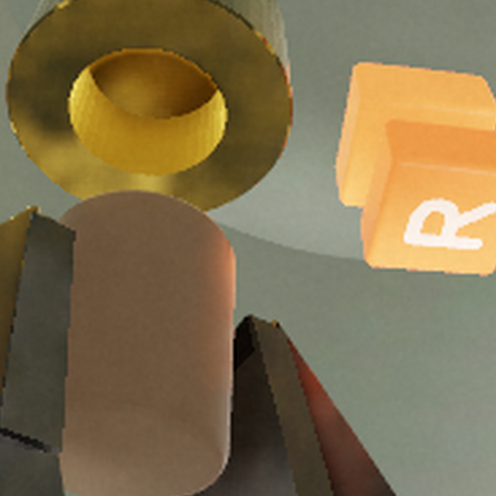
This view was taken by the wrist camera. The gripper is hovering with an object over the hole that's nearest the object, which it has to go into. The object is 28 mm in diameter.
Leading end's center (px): (140, 254)
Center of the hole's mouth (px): (146, 115)
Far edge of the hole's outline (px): (137, 174)
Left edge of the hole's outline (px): (69, 103)
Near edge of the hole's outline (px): (157, 48)
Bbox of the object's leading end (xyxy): [49, 184, 234, 312]
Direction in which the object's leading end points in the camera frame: [0.12, -0.76, 0.64]
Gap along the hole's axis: 34.7 mm
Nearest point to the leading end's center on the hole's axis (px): (122, 251)
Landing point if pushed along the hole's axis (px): (161, 117)

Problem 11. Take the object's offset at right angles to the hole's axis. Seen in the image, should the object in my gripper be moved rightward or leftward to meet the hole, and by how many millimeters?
Leftward, 2.7 mm

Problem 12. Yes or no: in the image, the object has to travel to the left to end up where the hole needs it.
Yes

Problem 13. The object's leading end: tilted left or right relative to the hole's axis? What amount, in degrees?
0°
